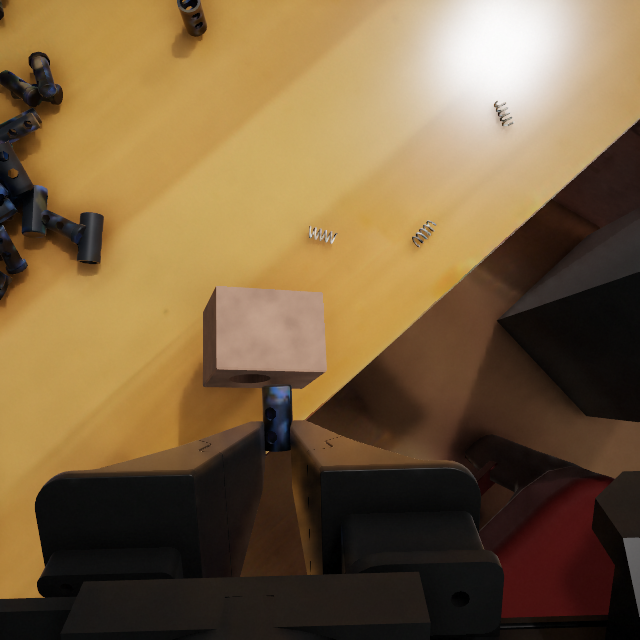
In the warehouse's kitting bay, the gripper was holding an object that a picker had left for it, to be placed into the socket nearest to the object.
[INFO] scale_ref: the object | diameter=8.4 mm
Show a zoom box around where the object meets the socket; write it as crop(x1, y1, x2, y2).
crop(170, 320, 330, 480)
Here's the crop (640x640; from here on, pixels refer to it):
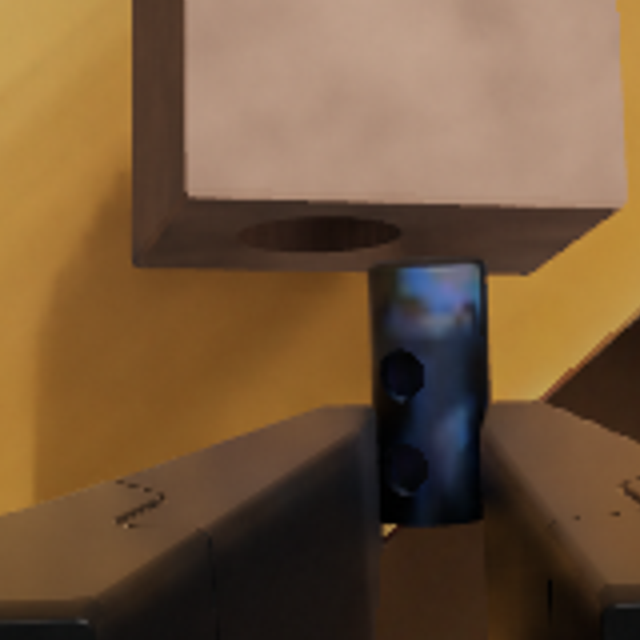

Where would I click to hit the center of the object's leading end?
(426, 261)

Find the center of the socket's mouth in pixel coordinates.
(318, 235)

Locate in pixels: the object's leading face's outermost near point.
(428, 266)

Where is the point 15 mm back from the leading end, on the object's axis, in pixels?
(433, 473)

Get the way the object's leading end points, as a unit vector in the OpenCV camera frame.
[-0.03, -1.00, 0.00]

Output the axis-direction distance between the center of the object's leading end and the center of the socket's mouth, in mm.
2.3 mm

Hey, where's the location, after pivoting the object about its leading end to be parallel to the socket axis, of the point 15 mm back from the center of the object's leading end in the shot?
(433, 474)

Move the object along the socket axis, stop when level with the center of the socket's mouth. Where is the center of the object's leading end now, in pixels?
(426, 229)

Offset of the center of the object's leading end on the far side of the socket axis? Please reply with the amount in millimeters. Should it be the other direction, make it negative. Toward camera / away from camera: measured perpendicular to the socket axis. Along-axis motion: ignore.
-1.0

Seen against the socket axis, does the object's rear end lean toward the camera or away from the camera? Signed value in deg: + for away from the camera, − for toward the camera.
17

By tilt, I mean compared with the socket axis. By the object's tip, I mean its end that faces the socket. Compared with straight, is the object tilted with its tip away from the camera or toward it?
It's tilted with its tip toward the camera.

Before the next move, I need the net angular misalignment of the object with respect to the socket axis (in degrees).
17°
